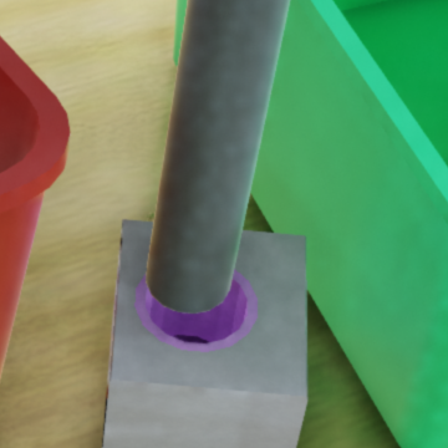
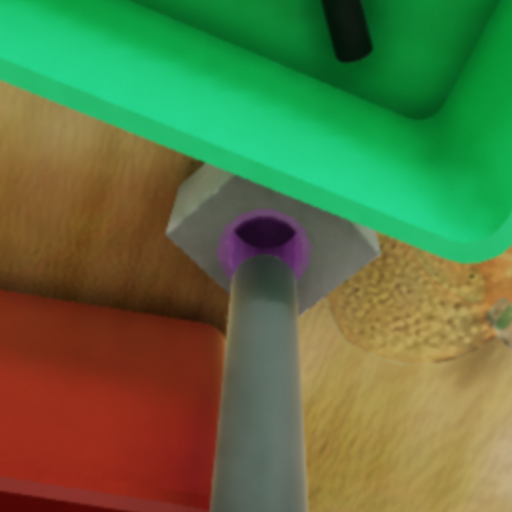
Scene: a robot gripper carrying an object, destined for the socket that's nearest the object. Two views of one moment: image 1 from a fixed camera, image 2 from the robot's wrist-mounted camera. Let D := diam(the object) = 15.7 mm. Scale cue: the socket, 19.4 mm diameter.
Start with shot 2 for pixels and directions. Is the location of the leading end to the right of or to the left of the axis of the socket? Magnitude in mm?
0.2 mm right
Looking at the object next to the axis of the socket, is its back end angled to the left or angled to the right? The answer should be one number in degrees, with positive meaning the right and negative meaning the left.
0
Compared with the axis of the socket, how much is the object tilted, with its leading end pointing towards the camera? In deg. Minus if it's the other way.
-1
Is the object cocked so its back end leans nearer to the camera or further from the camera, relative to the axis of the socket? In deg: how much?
1° nearer
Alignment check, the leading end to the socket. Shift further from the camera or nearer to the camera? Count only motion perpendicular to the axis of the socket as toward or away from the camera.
nearer
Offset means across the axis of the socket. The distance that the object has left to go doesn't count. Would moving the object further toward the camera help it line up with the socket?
Yes
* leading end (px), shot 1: (186, 285)
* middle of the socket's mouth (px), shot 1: (196, 302)
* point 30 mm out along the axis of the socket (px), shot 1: (213, 195)
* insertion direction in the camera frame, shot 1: [-0.08, 0.64, 0.76]
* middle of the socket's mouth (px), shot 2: (264, 251)
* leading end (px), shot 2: (264, 280)
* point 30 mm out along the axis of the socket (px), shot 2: (261, 311)
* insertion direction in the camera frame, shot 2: [0.05, -0.48, 0.87]
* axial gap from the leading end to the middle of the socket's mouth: 8.2 mm
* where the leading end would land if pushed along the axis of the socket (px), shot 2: (264, 265)
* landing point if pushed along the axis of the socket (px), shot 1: (182, 313)
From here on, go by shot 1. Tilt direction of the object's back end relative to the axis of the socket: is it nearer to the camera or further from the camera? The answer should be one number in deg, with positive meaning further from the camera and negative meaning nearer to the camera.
1
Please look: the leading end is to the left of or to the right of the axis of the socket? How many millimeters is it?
2.3 mm left
